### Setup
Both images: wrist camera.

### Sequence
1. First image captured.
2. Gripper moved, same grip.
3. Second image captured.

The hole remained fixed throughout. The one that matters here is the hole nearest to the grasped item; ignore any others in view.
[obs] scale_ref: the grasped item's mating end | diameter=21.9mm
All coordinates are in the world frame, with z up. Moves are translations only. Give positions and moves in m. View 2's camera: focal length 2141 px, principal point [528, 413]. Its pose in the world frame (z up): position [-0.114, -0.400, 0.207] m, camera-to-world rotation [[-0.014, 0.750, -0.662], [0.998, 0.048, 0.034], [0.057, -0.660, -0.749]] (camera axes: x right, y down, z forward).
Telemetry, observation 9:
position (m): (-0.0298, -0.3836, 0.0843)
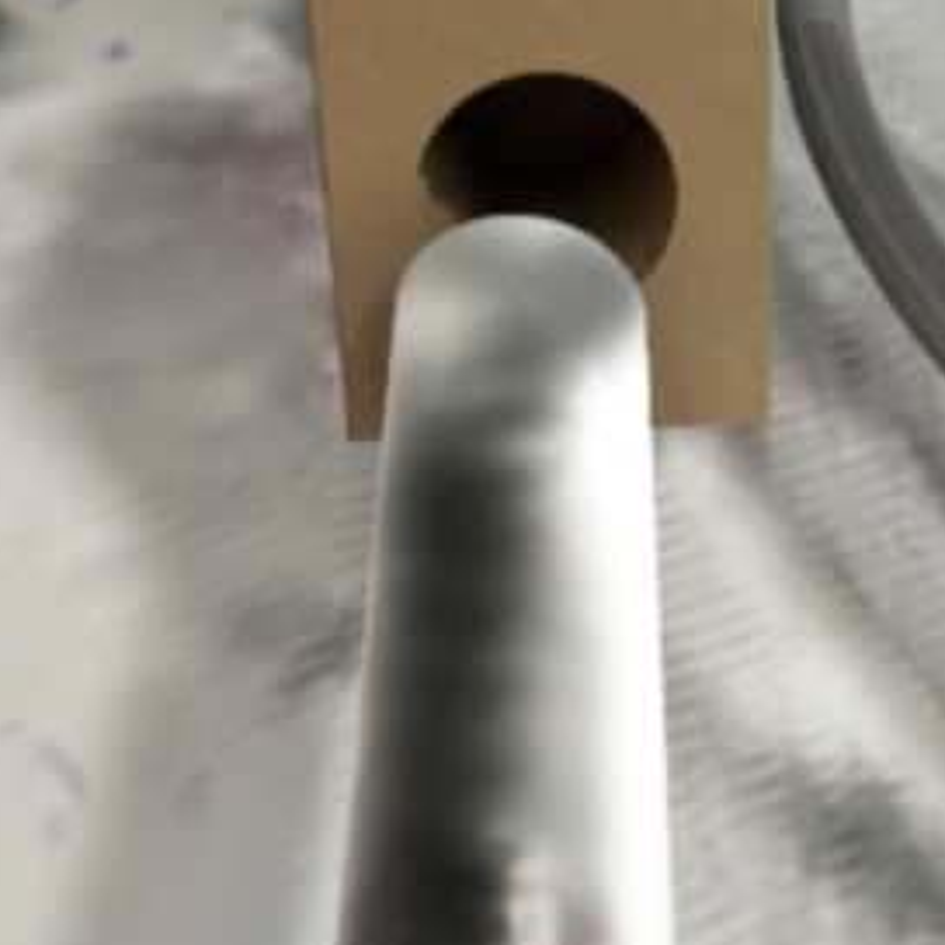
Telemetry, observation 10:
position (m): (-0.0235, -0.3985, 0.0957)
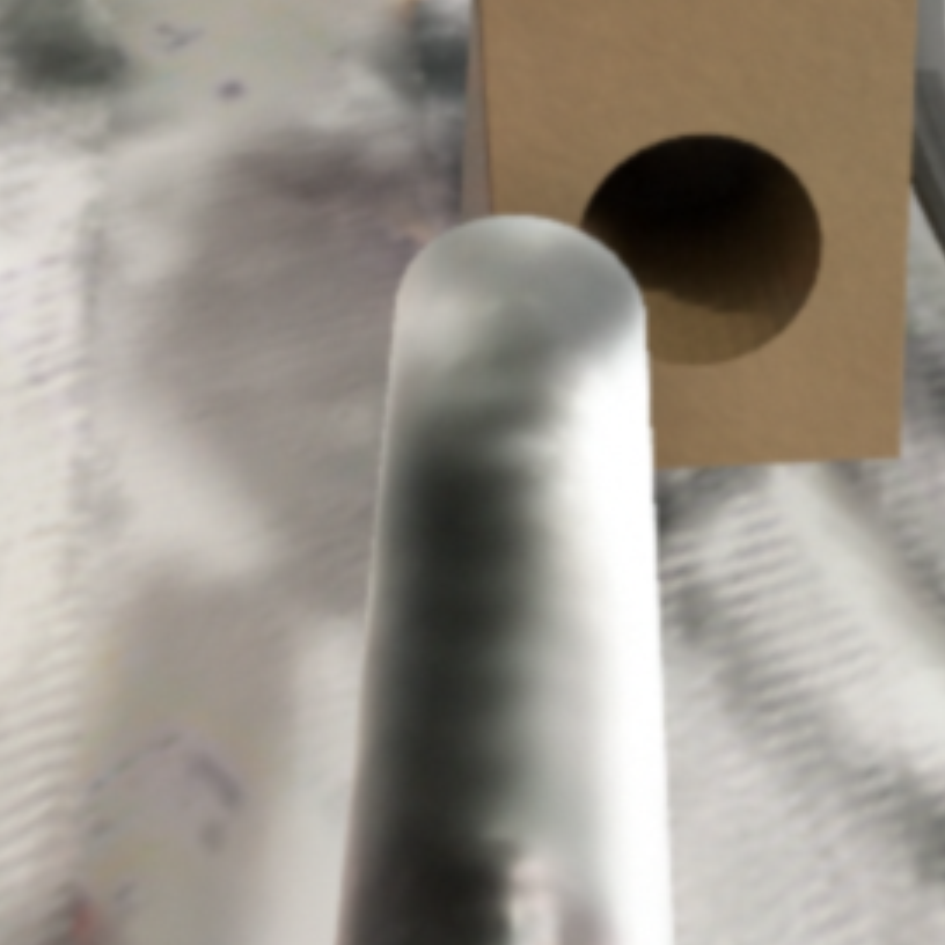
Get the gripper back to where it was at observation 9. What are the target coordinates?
(-0.0298, -0.3836, 0.0843)
